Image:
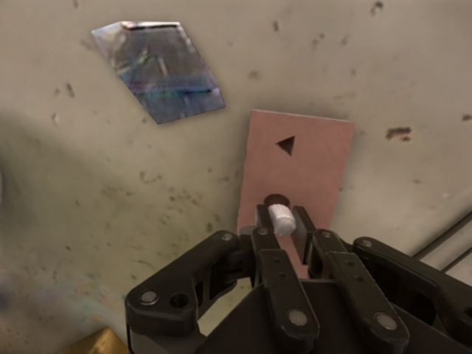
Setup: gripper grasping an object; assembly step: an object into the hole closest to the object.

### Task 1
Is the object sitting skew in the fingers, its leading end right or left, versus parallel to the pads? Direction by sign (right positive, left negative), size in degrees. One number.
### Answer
-4.5
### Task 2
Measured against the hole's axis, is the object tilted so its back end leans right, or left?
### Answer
Right
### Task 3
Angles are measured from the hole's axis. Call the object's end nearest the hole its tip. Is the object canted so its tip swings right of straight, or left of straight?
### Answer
Left
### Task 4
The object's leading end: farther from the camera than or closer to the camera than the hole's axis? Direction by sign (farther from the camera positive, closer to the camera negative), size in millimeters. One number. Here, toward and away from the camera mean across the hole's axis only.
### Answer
-0.3
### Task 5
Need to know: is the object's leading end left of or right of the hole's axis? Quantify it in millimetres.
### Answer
0.0 mm
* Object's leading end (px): (277, 214)
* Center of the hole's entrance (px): (276, 204)
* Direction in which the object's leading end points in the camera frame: [-0.08, -0.29, 0.95]
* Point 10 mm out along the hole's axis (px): (277, 210)
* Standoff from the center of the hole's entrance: 18.4 mm
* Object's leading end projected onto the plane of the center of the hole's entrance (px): (276, 204)
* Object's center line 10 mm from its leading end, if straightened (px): (277, 221)
